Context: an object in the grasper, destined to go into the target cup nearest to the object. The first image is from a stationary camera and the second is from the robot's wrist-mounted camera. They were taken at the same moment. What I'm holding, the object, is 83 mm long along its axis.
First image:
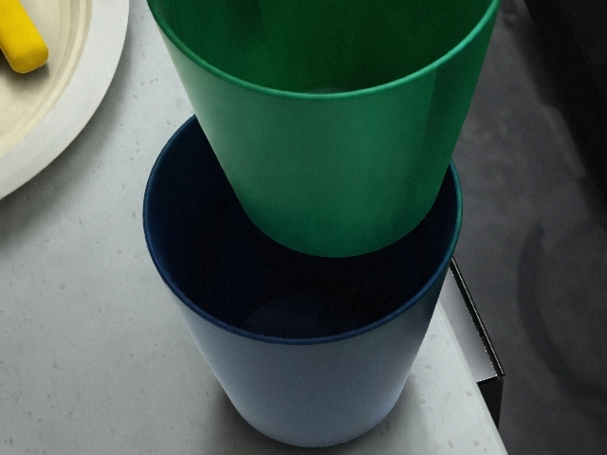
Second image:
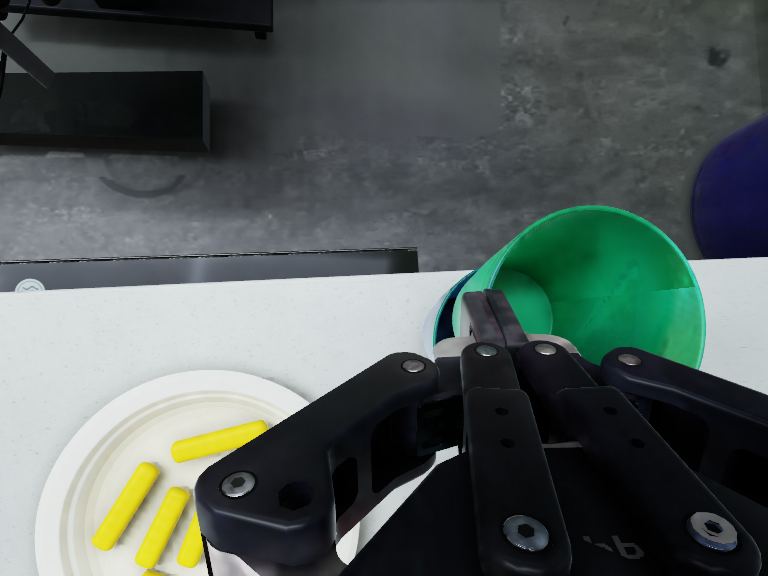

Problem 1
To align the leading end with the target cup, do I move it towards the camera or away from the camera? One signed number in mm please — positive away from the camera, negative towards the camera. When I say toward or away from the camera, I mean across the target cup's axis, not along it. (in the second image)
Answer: 6
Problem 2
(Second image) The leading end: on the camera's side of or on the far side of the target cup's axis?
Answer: Camera's side
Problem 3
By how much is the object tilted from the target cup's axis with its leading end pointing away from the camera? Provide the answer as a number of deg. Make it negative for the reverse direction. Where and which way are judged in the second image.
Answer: 0.4
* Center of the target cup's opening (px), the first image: [302, 203]
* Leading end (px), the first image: [337, 170]
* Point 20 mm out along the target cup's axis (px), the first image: [298, 157]
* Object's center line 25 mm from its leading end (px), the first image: [334, 110]
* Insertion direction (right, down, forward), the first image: [0.04, 0.54, 0.84]
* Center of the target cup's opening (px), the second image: [511, 341]
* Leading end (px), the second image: [503, 319]
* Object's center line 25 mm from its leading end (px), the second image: [524, 320]
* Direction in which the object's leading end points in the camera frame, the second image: [-0.14, 0.04, 0.99]
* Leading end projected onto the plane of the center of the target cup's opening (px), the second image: [501, 319]
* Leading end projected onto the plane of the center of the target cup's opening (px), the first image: [338, 176]
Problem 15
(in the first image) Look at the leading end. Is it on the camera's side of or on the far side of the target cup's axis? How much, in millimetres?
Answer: 7 mm to the far side
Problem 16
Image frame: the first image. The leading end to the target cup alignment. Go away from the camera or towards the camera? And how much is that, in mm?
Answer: 7 mm towards
